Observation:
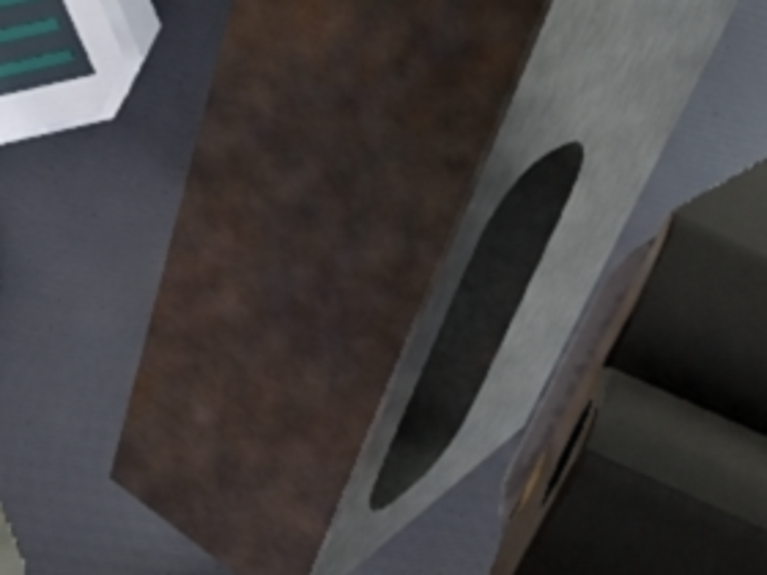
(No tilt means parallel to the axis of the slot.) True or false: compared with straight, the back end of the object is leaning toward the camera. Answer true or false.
true
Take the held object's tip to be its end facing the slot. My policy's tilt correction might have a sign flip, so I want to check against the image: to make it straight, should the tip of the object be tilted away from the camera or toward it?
The tip should be tilted toward the camera.
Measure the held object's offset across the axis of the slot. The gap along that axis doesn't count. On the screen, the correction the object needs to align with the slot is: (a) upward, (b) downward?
(b) downward
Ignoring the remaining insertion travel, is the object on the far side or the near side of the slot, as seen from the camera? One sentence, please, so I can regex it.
It is on the near side.
